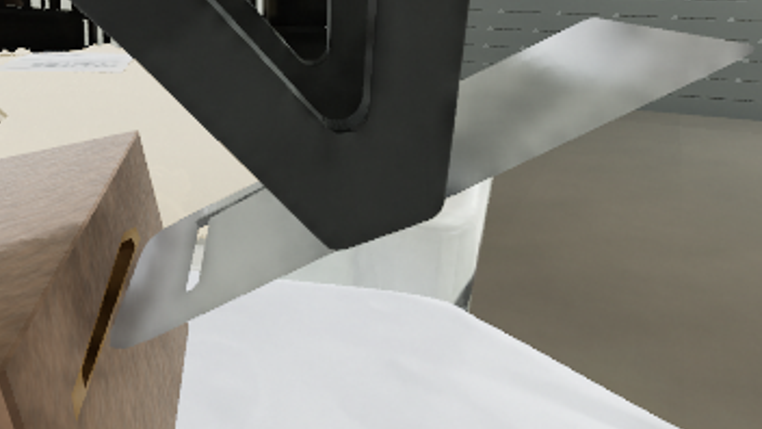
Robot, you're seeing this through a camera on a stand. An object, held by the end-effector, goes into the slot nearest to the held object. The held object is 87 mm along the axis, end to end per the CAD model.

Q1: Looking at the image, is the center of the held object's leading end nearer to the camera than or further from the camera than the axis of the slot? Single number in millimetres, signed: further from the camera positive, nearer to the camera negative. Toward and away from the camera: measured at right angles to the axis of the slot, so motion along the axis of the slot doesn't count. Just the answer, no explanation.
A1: -1.5

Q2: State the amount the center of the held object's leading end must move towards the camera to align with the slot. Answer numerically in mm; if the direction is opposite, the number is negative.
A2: -1.5

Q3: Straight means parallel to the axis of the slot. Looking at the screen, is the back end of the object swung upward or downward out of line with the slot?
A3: upward

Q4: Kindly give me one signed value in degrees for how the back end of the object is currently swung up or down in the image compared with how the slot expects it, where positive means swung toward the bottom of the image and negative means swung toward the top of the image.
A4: -14°

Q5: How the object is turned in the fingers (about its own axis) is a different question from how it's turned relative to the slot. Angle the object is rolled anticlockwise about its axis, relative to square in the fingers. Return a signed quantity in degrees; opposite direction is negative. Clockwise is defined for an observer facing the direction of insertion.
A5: -1

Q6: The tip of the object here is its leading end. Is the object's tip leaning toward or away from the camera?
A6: It's leaning away from the camera.

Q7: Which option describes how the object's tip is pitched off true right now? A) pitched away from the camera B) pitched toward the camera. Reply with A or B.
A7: A

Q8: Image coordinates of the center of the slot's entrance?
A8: (111, 291)

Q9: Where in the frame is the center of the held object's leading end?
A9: (125, 287)

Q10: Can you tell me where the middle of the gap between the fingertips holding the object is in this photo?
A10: (361, 177)

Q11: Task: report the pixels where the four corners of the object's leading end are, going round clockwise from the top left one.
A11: (142, 243), (144, 246), (103, 347), (101, 343)

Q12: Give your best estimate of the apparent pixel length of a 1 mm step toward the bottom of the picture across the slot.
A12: 6.5

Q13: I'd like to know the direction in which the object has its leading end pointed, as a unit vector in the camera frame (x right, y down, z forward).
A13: [-0.89, 0.44, 0.11]

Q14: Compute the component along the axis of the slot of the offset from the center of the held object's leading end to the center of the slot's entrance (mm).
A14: 2.7 mm

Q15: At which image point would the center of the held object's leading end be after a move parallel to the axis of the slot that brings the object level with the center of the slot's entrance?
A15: (108, 291)

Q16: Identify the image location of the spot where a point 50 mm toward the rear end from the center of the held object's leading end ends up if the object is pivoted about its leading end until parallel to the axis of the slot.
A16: (446, 222)
